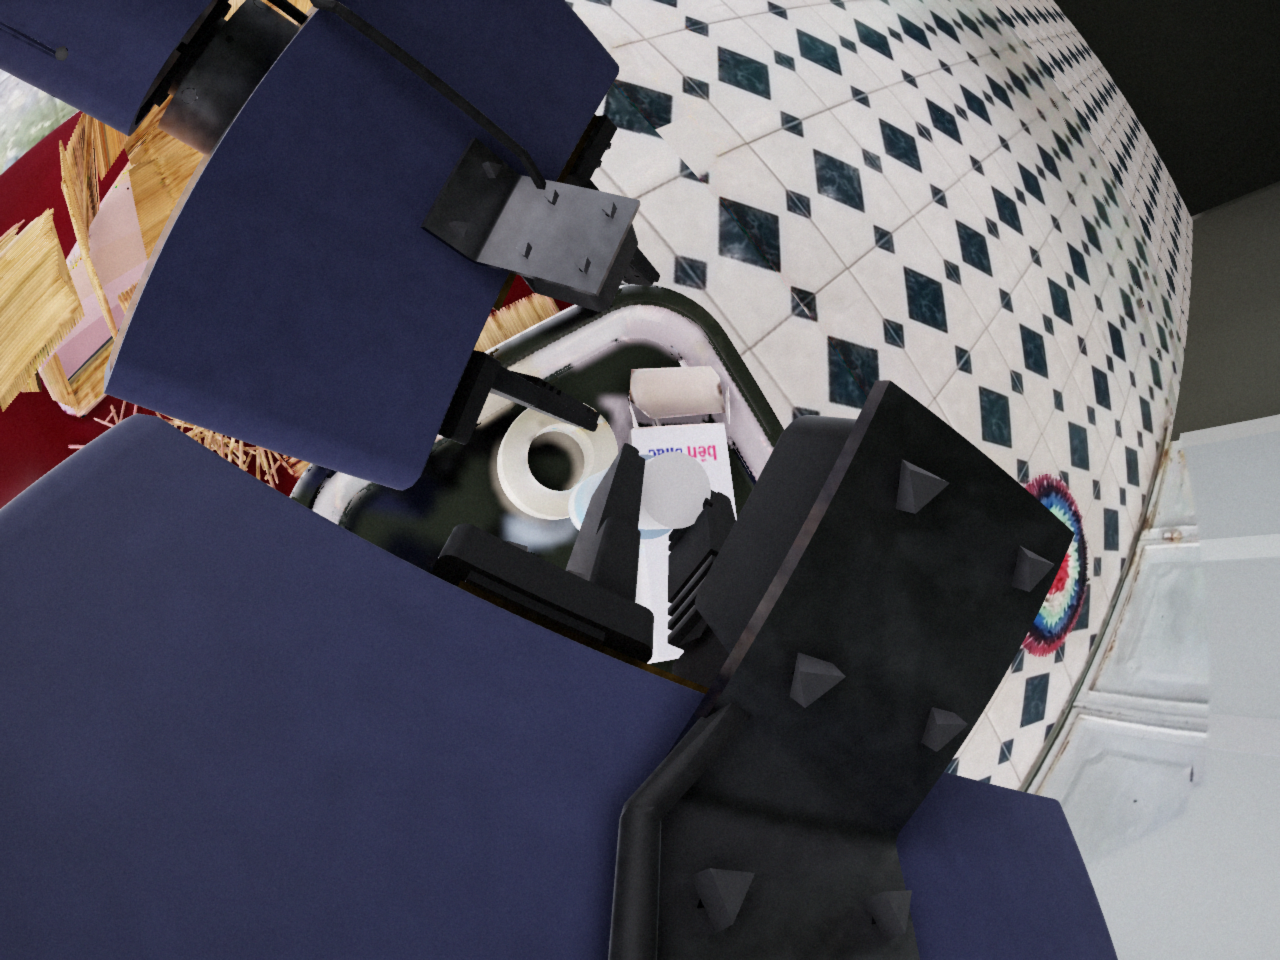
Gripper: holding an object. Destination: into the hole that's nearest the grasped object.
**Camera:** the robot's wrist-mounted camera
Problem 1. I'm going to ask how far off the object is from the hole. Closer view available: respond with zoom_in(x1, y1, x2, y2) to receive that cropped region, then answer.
zoom_in(440, 350, 740, 650)
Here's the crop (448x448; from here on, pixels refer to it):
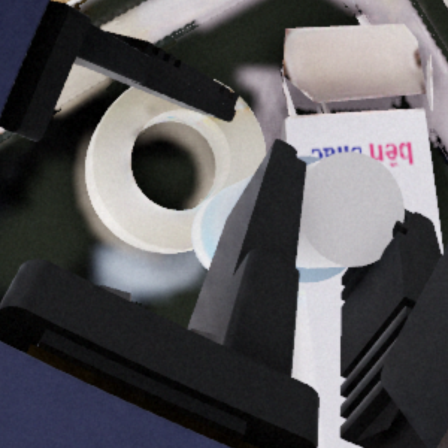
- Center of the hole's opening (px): (181, 159)
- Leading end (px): (233, 235)
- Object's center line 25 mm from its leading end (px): (257, 230)
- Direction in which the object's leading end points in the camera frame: [-0.27, 0.09, 0.96]

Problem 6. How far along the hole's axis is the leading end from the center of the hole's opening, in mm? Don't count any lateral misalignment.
Hard to tell when looking along the axis: probably 7 to 30 mm. A look from the side would settle it.
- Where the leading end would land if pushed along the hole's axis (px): (212, 240)
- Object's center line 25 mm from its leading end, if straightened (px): (265, 227)

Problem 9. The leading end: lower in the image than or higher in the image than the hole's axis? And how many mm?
21.3 mm lower

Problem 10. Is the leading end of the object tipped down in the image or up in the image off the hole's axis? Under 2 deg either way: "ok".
ok

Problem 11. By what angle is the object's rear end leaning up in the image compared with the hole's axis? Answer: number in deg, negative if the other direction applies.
-1.2

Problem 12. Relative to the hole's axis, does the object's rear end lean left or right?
Left

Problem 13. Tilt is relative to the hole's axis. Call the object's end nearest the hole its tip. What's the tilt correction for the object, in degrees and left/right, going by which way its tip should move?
4.0° left
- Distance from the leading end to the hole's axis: 23.1 mm
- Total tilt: 4.1 deg
